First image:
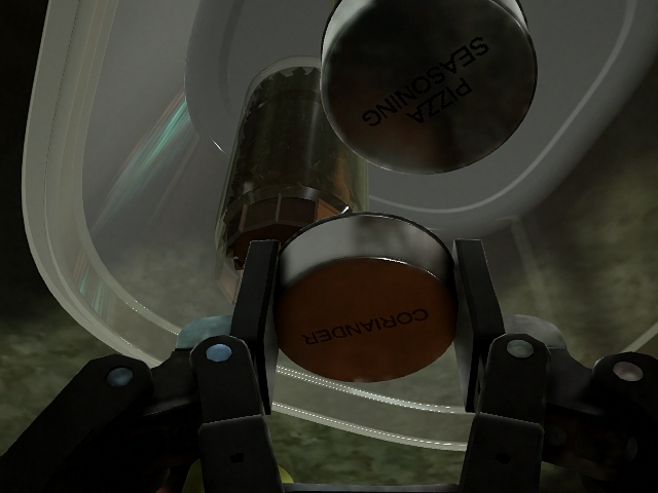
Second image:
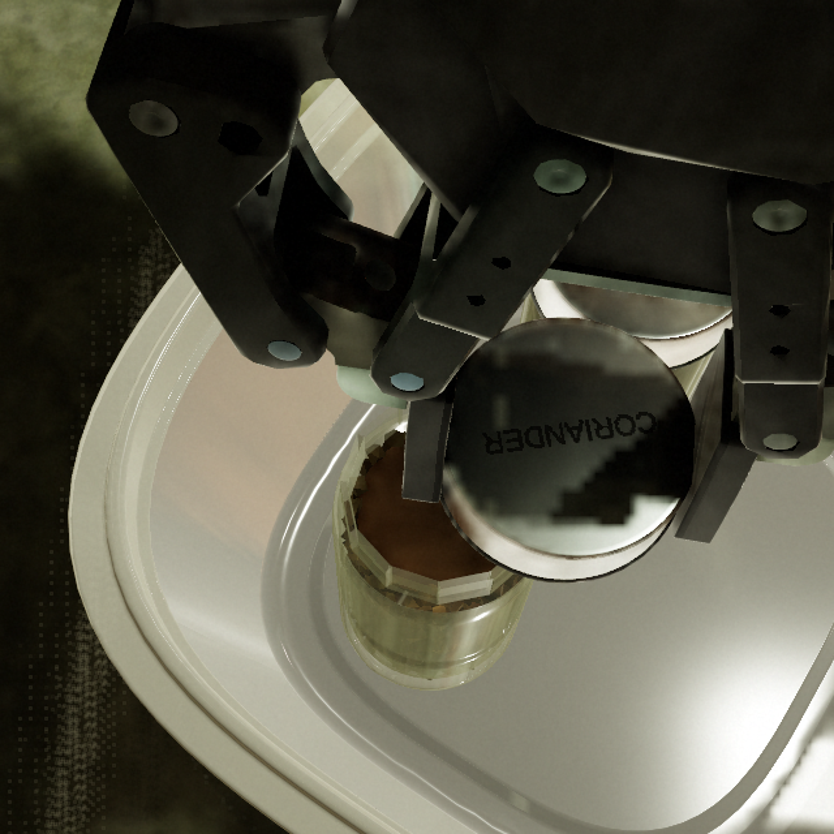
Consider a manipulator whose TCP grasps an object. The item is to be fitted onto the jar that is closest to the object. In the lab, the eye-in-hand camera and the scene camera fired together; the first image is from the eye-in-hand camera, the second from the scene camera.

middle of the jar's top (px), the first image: (287, 276)
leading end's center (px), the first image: (363, 281)
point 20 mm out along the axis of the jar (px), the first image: (280, 335)
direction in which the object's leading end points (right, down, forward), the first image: [0.02, -0.67, 0.74]
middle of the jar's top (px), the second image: (444, 486)
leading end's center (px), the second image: (558, 461)
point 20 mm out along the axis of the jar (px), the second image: (449, 446)
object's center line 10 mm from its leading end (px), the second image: (565, 441)
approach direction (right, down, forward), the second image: [-0.03, 0.38, 0.93]
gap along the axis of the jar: 7 mm
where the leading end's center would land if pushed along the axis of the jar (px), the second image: (553, 474)
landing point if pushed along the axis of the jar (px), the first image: (363, 261)
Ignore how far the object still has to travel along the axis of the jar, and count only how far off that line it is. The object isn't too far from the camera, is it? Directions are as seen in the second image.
Yes, it is.
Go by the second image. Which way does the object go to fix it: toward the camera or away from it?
Toward the camera, 7 mm.
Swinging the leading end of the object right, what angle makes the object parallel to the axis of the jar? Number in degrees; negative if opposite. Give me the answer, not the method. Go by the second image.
1
